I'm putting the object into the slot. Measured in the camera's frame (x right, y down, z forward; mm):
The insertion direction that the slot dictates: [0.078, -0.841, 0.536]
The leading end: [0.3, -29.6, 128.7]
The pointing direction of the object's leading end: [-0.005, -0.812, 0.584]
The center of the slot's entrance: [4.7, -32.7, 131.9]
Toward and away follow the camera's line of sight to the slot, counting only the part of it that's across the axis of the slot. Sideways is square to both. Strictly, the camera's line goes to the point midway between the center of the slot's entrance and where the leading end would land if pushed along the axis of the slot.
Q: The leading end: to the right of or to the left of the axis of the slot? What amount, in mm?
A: left, 4.1 mm

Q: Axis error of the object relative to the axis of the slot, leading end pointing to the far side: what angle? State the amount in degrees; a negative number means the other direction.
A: +3.4

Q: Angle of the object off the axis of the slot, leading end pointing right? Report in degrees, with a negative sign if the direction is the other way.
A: -4.6

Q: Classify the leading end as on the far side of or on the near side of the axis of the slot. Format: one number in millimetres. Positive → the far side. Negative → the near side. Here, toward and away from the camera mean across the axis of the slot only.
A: -0.7
